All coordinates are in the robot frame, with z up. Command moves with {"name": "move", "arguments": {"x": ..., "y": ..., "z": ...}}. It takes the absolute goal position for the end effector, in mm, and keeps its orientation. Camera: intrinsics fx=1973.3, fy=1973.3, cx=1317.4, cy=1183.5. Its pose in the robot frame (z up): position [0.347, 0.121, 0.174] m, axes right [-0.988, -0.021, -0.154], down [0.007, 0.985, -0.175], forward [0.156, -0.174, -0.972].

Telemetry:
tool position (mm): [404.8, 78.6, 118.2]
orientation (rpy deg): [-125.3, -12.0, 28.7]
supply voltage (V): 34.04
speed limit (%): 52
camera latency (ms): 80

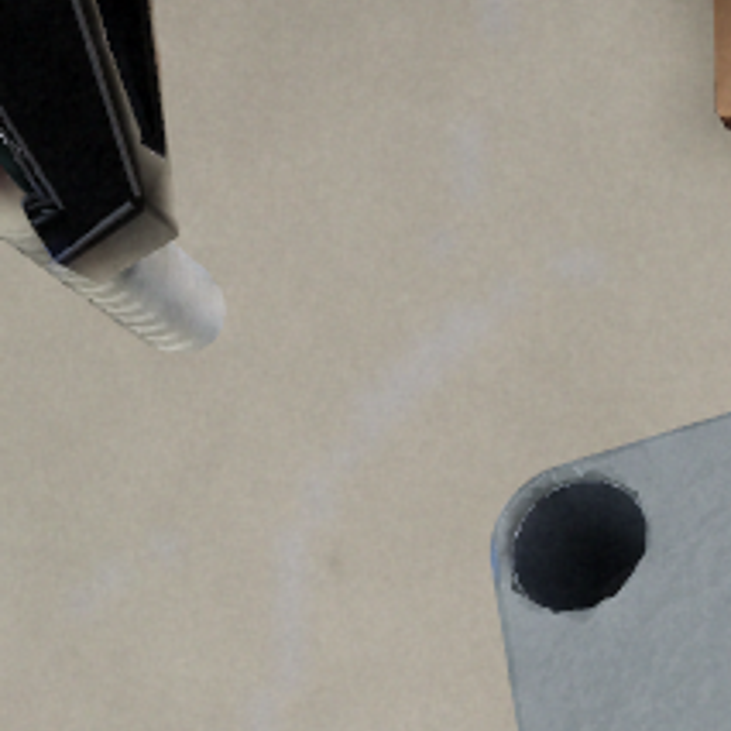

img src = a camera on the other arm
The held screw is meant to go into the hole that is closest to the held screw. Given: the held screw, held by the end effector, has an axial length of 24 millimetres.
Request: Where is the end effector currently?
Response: [404.8, 78.6, 118.2]
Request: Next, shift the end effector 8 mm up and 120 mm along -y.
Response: {"name": "move", "arguments": {"x": 404.8, "y": -41.4, "z": 126.2}}
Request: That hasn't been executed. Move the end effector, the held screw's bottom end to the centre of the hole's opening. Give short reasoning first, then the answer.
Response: Now at [404.8, 78.6, 118.2]
Move by [-5.7, -0.9, -22.8]
x: 404.8 - 5.7 = 399.1
y: 78.6 - 0.9 = 77.7
z: 118.2 - 22.8 = 95.4
Final answer: {"name": "move", "arguments": {"x": 399.1, "y": 77.7, "z": 95.4}}
